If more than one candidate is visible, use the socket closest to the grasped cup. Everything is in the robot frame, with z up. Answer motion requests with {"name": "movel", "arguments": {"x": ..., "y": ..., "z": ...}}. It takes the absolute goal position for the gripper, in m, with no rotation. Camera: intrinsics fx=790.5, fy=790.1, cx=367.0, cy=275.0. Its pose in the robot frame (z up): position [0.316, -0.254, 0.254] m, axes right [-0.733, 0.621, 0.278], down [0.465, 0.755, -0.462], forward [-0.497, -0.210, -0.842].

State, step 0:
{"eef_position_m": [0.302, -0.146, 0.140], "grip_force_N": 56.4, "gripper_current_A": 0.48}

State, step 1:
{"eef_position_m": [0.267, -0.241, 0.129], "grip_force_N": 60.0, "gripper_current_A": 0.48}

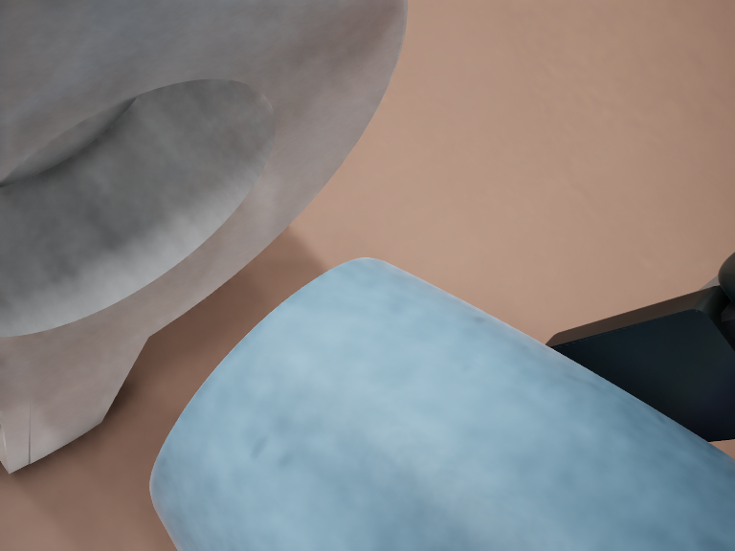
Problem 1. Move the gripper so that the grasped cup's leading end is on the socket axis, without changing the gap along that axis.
{"name": "movel", "arguments": {"x": 0.266, "y": -0.241, "z": 0.115}}

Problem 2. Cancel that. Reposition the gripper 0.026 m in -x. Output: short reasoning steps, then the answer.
Now at [0.267, -0.241, 0.129]
Move by [-0.026, 0.000, 0.000]
x: 0.267 - 0.026 = 0.241
y: -0.241 + 0.000 = -0.241
z: 0.129 + 0.000 = 0.129
Answer: {"name": "movel", "arguments": {"x": 0.241, "y": -0.241, "z": 0.129}}

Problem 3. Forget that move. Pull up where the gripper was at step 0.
[0.302, -0.146, 0.140]
